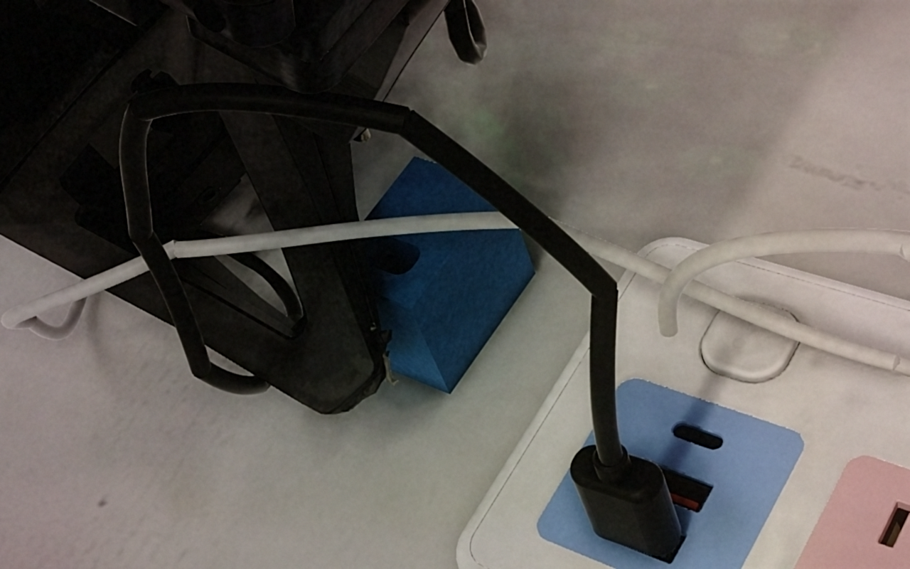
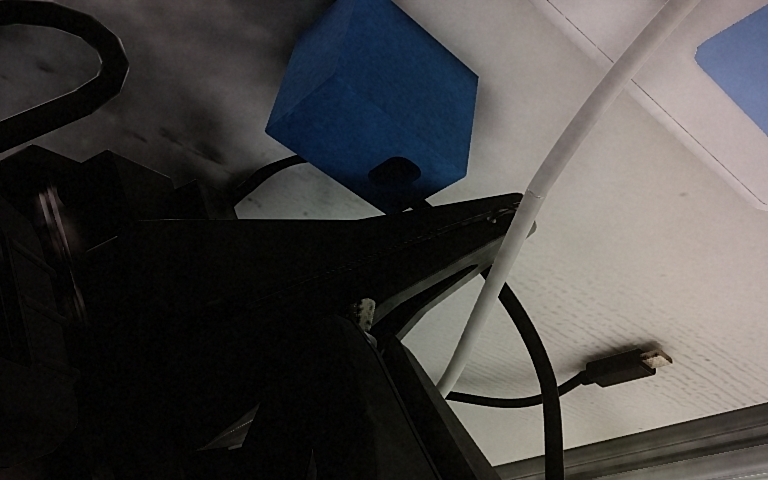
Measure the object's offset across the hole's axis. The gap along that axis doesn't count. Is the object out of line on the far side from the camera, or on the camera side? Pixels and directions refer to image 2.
On the camera side, 2 mm.
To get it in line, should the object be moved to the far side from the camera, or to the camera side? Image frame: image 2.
To the far side from the camera, 2 mm.
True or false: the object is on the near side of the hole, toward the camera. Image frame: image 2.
True
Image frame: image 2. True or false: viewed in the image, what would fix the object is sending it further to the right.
True
